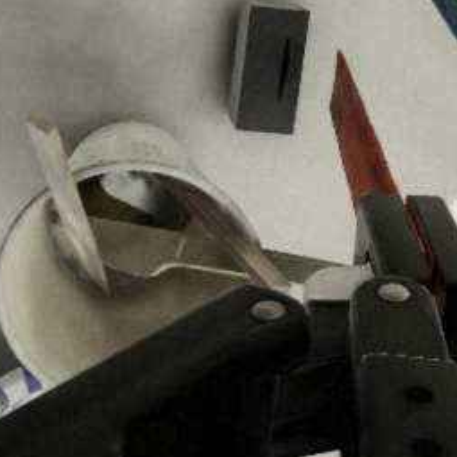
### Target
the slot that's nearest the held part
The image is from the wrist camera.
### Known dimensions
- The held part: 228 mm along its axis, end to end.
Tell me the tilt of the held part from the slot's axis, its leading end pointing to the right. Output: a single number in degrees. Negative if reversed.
10
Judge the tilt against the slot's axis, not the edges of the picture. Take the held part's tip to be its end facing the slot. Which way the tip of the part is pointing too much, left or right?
It points too much to the right.
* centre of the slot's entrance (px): [284, 70]
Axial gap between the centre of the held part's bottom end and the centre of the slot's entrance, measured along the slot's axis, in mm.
Hard to tell from nearly end-on: roughly 0 to 10 mm. A look from the side would settle it.
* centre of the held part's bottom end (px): [334, 78]
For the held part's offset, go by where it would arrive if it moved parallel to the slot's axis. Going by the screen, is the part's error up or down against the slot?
The error is down on the screen.
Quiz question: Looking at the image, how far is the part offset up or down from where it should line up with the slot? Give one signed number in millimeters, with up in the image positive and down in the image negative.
-3.3 mm
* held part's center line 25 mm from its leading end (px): [338, 90]
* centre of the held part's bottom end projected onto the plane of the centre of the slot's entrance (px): [332, 77]
